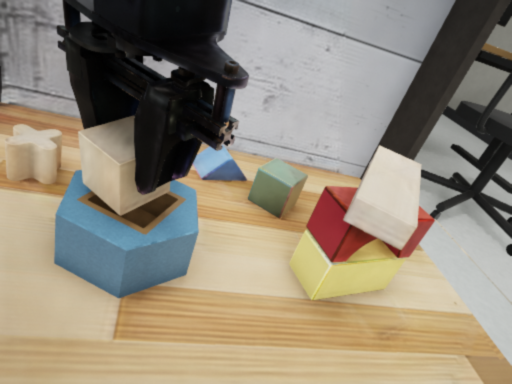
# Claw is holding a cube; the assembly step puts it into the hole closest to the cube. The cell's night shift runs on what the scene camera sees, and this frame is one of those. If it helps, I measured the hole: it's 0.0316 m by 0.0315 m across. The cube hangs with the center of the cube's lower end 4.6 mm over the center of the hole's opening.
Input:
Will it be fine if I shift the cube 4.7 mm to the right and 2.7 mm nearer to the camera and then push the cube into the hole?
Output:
No. Tilt the cube's top 6° to the right and 6° further from the camera, pivoting on its leading end. Twist it 17° anticlockwise, as seen from its top. Then make that move, and guide it straight in.

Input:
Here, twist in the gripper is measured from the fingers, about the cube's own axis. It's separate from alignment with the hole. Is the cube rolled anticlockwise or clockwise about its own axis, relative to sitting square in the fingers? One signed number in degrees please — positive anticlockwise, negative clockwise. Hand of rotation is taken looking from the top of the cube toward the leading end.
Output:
-1
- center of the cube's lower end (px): (127, 187)
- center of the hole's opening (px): (135, 199)
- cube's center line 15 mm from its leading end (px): (127, 163)
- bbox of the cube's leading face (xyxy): [82, 163, 170, 216]
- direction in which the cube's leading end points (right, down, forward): [-0.22, 0.76, 0.62]
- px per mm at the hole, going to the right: 2.1
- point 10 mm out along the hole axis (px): (138, 183)
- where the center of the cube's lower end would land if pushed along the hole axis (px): (126, 195)
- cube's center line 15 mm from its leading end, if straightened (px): (131, 162)
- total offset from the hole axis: 5.4 mm
